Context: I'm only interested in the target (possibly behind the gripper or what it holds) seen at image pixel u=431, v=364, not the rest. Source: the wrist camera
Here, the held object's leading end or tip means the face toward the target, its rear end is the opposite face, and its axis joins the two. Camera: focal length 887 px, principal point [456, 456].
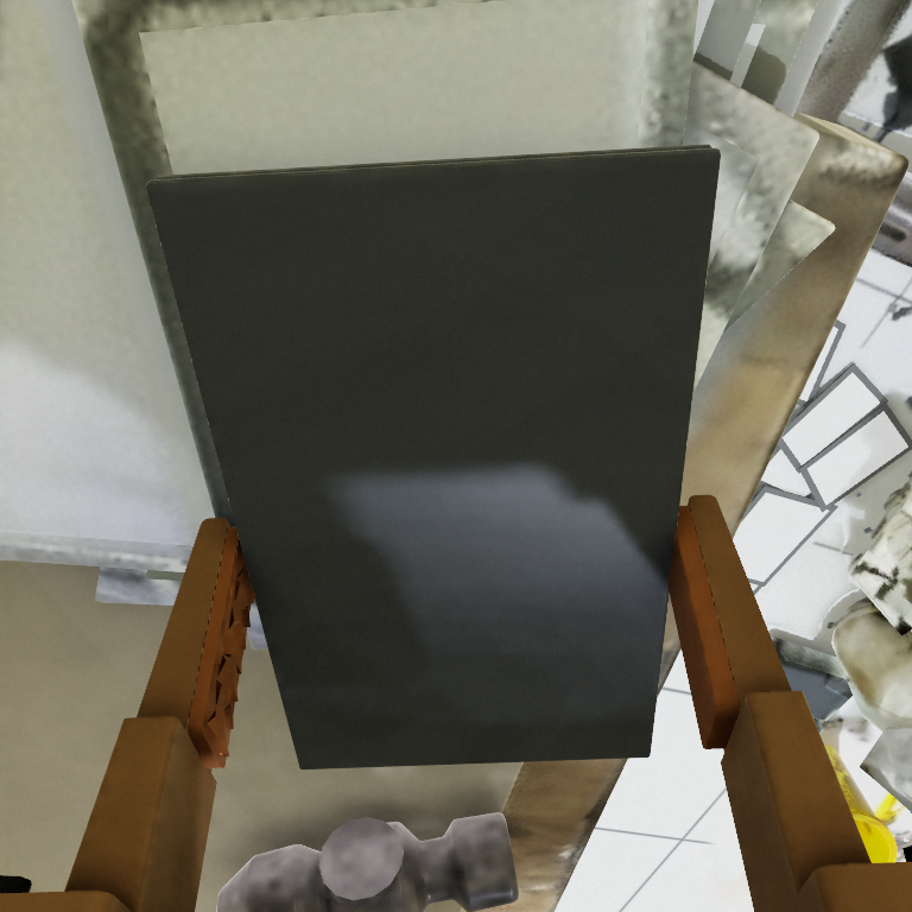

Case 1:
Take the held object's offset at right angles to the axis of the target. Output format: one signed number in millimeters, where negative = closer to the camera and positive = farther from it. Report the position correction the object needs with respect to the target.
-15.3
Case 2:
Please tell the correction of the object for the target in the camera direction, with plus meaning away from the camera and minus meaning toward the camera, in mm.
-15.3 mm
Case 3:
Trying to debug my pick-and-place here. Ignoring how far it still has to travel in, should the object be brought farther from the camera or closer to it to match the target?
Closer
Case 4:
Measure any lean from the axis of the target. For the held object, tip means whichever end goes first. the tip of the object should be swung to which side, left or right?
left
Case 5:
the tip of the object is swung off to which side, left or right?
right
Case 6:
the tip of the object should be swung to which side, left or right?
left
